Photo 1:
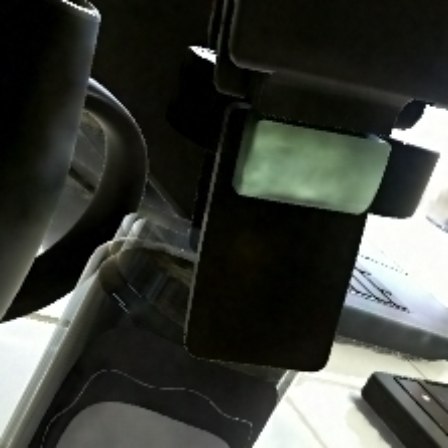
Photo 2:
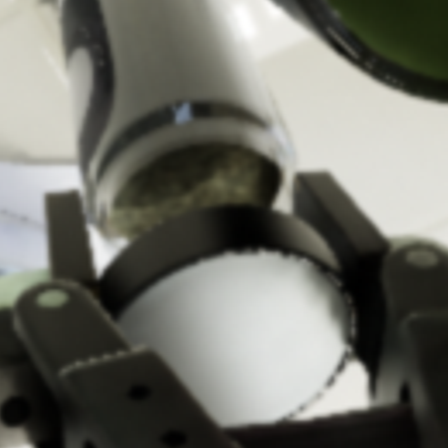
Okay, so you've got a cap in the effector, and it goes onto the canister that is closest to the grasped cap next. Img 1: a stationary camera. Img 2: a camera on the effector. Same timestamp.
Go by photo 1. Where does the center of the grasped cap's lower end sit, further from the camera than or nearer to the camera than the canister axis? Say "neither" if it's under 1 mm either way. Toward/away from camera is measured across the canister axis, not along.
Nearer

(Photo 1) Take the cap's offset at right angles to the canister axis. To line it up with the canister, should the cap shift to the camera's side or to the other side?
the other side

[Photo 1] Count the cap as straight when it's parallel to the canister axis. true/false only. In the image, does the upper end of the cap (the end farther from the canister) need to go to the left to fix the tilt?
false

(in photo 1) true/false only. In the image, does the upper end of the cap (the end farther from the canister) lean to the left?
true

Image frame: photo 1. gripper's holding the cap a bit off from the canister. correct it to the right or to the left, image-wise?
to the left

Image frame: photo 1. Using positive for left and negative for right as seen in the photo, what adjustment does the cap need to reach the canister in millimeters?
+1.2 mm

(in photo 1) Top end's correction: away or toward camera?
away
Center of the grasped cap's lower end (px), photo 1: [293, 164]
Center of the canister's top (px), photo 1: [210, 295]
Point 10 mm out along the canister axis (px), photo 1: [236, 249]
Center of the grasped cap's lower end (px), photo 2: [214, 310]
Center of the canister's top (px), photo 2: [195, 196]
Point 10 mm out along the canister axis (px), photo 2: [205, 232]
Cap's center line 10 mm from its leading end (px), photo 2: [227, 349]
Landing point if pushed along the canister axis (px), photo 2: [186, 200]
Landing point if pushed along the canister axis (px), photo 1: [214, 300]

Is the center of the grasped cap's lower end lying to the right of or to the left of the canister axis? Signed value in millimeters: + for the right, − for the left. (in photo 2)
-1.9

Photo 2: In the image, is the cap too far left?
Yes
